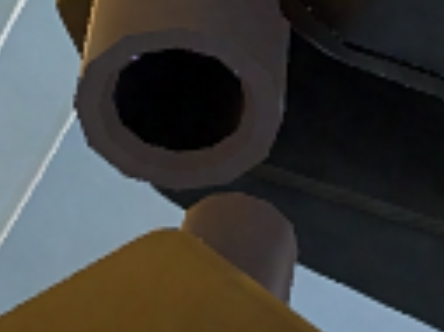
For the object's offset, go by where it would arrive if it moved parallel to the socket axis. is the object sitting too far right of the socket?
yes
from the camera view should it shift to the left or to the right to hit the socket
to the left
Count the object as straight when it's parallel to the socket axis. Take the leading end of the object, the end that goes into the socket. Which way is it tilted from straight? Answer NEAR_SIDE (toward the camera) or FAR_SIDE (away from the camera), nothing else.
FAR_SIDE
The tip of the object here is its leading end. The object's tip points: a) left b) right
b
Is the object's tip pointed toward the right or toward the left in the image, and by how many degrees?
Toward the right, 7°
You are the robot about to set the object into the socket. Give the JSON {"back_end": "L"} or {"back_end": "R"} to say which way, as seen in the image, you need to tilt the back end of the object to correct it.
{"back_end": "R"}
